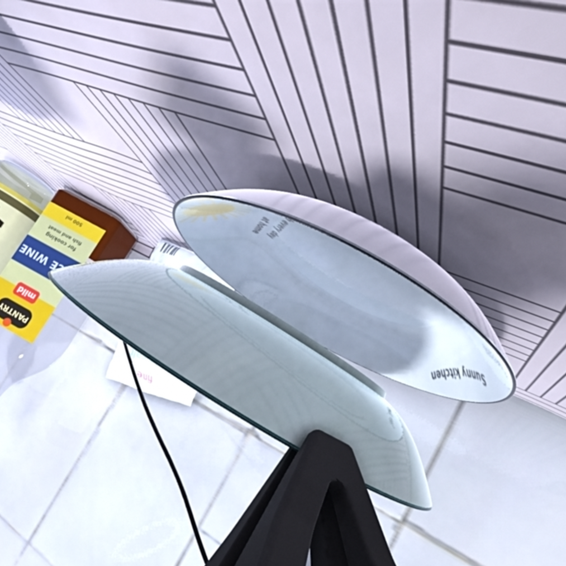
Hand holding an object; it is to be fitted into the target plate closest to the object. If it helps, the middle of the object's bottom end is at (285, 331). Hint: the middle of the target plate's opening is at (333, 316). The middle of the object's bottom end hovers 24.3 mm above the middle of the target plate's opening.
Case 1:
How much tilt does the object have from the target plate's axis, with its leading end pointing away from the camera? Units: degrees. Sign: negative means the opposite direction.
-6.2

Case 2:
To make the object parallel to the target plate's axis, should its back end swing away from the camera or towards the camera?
towards

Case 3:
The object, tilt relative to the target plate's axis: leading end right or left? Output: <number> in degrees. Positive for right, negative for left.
2.8

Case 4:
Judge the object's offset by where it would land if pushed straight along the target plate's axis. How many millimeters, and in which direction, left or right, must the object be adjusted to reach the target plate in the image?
17.8 mm, right

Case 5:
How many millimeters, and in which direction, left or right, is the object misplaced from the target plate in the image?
17.8 mm, left

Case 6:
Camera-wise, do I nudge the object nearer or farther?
farther

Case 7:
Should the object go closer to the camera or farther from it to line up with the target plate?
Farther

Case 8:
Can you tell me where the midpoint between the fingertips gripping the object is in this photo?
(322, 441)

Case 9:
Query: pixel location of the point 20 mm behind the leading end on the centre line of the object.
(263, 366)

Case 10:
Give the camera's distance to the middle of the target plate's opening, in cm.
25.0 cm

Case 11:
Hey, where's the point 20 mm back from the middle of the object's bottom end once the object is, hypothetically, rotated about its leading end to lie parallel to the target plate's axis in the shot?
(265, 367)

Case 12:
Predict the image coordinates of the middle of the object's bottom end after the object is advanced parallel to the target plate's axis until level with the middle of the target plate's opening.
(309, 290)
